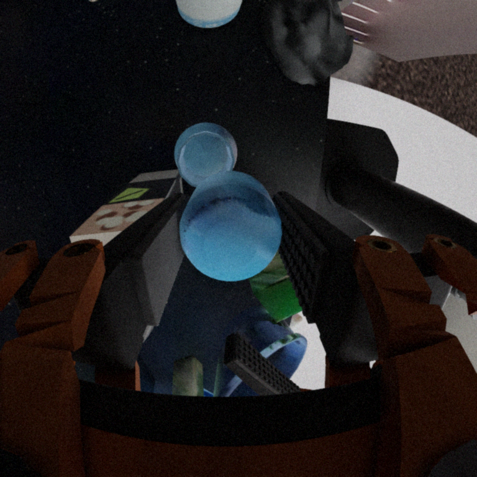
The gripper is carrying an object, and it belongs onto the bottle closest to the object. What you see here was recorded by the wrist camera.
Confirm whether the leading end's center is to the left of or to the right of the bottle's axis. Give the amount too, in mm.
10.6 mm right
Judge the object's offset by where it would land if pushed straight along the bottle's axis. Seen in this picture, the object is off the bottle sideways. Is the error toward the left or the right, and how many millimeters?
Toward the right, 10.6 mm
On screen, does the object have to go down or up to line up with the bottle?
Up
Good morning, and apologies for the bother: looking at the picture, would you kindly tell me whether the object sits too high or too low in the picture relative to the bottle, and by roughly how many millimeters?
Too low, by 19.3 mm
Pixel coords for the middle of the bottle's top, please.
(205, 161)
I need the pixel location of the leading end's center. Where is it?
(230, 212)
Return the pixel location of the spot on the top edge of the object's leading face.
(230, 170)
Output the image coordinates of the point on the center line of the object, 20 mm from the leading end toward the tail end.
(230, 230)
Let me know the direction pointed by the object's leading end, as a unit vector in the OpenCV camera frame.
[-0.03, -0.44, 0.90]
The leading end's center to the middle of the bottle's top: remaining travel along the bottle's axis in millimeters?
Unclear when looking along the axis: probably 23 to 38 mm. A look from the side would settle it.
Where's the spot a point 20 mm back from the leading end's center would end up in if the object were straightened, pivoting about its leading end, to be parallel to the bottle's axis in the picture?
(235, 230)
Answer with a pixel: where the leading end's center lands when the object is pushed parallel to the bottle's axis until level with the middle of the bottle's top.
(225, 193)
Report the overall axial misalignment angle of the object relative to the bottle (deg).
5.5
